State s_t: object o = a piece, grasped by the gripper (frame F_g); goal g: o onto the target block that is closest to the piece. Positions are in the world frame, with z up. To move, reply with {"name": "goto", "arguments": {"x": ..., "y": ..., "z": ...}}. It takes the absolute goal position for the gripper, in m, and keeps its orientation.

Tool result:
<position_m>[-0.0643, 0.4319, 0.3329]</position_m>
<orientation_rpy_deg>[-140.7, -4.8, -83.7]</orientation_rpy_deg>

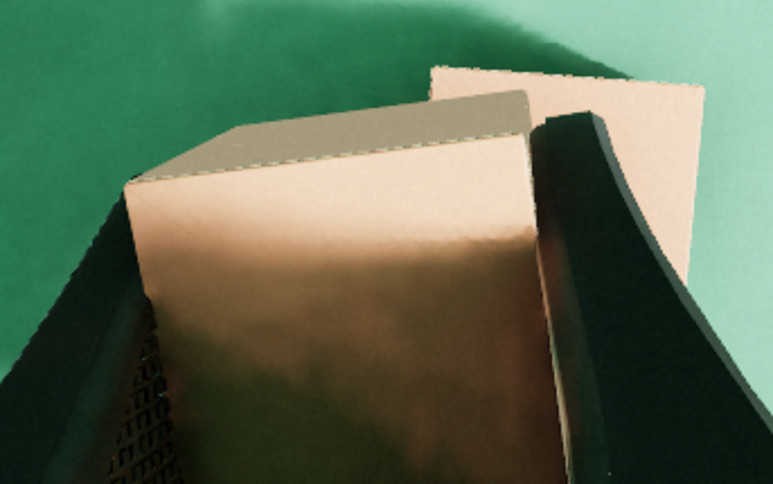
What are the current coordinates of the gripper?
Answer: [-0.0643, 0.4319, 0.3329]
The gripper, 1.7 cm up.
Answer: {"name": "goto", "arguments": {"x": -0.0643, "y": 0.4319, "z": 0.3499}}
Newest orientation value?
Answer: [-140.7, -4.8, -83.7]
